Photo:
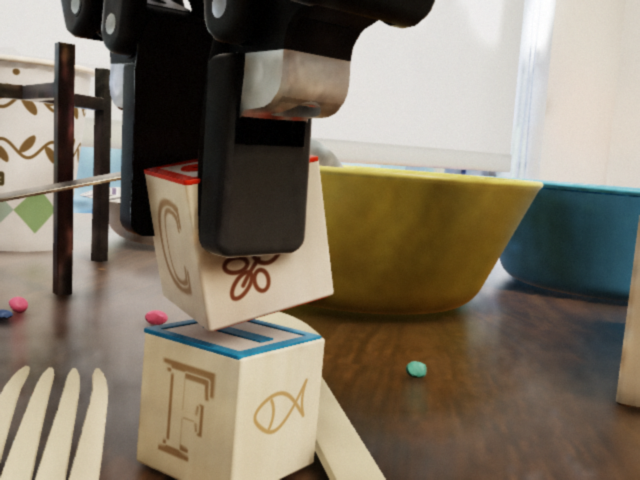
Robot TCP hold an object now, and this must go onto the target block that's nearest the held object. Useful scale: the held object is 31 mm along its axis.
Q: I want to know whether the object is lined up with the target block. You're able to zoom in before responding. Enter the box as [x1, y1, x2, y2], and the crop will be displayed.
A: [120, 150, 430, 460]
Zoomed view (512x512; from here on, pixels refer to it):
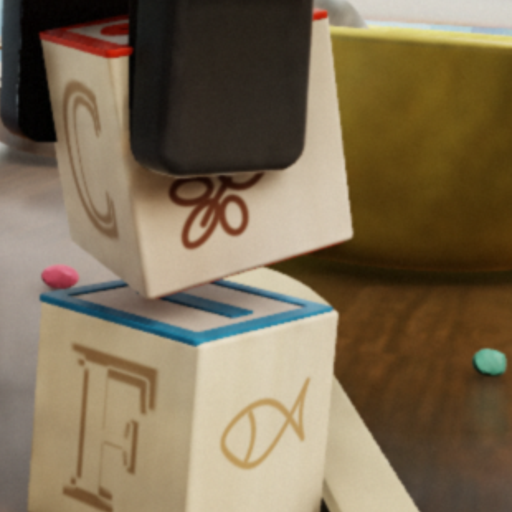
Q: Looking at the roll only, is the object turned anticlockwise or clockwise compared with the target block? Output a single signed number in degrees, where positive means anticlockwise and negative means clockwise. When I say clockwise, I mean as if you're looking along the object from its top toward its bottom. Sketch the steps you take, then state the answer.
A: Across its bottom, its midline runs from (105, 271) to (302, 214)
Matched to the target block, that would run from (132, 281) to (274, 207)
So it's rolled about 24° clockwise
So: -24
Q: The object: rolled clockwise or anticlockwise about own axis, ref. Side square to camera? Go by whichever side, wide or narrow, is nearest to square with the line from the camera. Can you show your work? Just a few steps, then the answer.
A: Across its bottom, its midline runs from (105, 271) to (302, 214)
Square to the camera, that would run from (98, 257) to (315, 226)
So it's rolled about 23° anticlockwise
So: Anticlockwise
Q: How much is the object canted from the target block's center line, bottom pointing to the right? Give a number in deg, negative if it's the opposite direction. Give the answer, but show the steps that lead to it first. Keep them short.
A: Bottom at (208, 241)
10 mm back along its center line: (198, 171)
If it were straight, that would be at (213, 168)
The difference has a component of 14.3 px to the left
At about 7.5 px/mm, that's 14.3 / 7.5 = 1.9 mm
Its top leans asin(1.9 / 10) = 11° that way, so its bottom points to the right
So: 11
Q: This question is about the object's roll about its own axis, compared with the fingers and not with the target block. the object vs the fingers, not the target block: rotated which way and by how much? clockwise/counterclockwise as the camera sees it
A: clockwise, 11°
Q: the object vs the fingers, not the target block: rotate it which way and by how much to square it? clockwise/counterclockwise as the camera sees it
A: counterclockwise, 11°
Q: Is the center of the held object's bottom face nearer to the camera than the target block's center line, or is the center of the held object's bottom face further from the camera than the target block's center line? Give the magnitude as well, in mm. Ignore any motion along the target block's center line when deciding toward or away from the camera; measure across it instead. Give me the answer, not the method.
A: Further, 2.0 mm
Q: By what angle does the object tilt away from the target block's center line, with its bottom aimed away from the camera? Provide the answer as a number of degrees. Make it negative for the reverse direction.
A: 8
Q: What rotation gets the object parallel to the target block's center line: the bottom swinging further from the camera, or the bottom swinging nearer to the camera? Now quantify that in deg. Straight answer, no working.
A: Nearer, 8°
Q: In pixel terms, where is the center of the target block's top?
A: (191, 299)
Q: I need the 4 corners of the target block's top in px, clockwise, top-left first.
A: (35, 293), (181, 265), (340, 305), (204, 342)
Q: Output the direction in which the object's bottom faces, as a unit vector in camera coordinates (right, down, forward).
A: [0.10, 0.96, 0.27]
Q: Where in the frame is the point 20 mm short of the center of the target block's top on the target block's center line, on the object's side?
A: (201, 152)
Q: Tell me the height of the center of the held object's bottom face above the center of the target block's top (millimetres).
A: 7.6 mm
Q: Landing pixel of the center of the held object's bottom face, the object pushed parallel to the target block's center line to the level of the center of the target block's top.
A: (204, 296)
